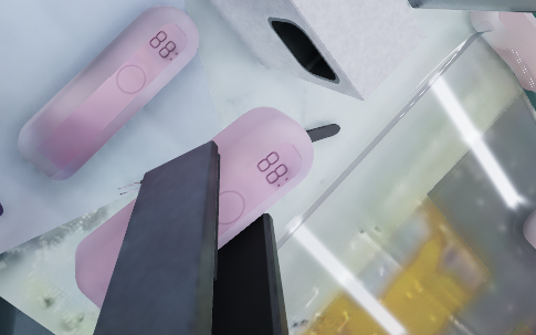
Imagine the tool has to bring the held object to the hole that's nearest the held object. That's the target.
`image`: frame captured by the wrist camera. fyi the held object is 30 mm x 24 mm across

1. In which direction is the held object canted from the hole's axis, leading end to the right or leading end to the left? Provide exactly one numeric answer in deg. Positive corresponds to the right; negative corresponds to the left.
+7
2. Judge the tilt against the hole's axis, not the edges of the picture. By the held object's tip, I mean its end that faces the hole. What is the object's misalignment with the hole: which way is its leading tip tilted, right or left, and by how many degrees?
Right, 7 degrees
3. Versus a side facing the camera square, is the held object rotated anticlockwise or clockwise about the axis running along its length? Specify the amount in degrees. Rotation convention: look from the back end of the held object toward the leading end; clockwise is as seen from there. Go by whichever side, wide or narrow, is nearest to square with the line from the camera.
Clockwise, 34°
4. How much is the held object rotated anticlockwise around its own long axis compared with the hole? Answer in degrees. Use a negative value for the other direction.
-1
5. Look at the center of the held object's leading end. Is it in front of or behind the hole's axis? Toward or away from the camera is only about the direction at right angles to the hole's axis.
In front
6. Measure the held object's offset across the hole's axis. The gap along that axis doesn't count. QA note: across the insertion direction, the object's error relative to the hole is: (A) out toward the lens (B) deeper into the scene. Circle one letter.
A
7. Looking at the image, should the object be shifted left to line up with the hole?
Yes
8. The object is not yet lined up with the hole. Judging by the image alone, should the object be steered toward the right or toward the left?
Toward the left
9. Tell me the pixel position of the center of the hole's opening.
(302, 50)
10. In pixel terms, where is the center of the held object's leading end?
(298, 126)
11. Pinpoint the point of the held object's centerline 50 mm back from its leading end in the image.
(194, 208)
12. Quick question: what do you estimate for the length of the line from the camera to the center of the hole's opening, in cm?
18.2 cm
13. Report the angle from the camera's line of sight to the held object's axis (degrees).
79°
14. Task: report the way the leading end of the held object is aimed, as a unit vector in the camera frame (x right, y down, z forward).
[0.79, -0.61, 0.07]
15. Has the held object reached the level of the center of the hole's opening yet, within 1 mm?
No
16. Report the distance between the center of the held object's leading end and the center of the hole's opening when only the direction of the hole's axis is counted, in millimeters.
23.7 mm
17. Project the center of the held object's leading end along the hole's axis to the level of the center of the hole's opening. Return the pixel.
(340, 83)
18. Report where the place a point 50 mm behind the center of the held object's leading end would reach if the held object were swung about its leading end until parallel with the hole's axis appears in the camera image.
(204, 221)
